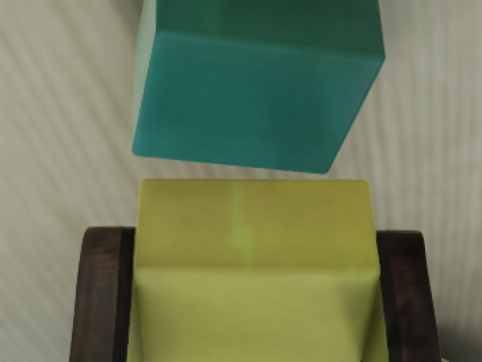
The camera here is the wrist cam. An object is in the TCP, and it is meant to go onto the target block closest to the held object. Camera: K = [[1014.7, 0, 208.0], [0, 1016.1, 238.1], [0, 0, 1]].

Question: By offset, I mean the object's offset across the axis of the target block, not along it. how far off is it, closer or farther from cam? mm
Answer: farther, 4.0 mm
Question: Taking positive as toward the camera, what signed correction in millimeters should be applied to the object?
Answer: +4.0 mm
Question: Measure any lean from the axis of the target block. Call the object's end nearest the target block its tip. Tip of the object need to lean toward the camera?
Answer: Yes
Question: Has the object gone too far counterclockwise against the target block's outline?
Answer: Yes
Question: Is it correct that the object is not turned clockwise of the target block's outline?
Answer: Yes
